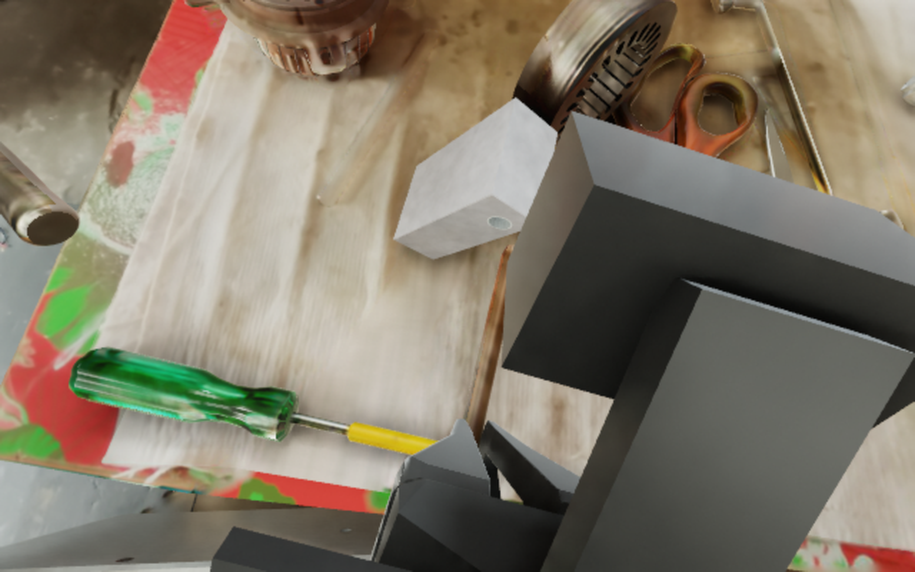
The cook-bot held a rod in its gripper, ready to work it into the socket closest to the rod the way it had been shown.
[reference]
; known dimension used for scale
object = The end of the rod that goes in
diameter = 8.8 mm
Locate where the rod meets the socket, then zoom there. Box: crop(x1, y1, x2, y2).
crop(460, 190, 610, 340)
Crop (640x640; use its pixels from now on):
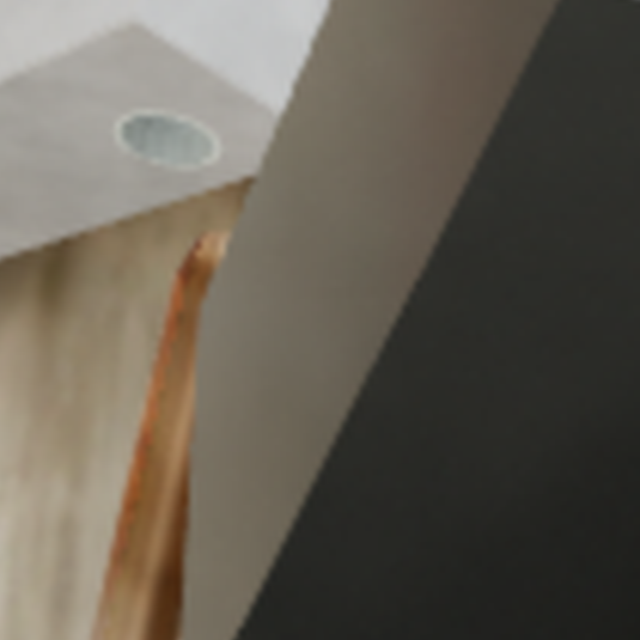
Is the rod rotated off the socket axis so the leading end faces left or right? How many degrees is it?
0.5° right
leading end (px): [223, 246]
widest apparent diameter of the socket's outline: 100 px
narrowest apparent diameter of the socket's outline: 46 px
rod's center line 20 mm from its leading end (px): [184, 417]
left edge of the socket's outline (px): [118, 130]
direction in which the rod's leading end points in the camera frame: [0.24, -0.92, 0.32]
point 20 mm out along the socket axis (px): [128, 307]
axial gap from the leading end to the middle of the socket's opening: 9.9 mm
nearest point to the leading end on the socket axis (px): [148, 222]
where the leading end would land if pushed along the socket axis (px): [241, 164]
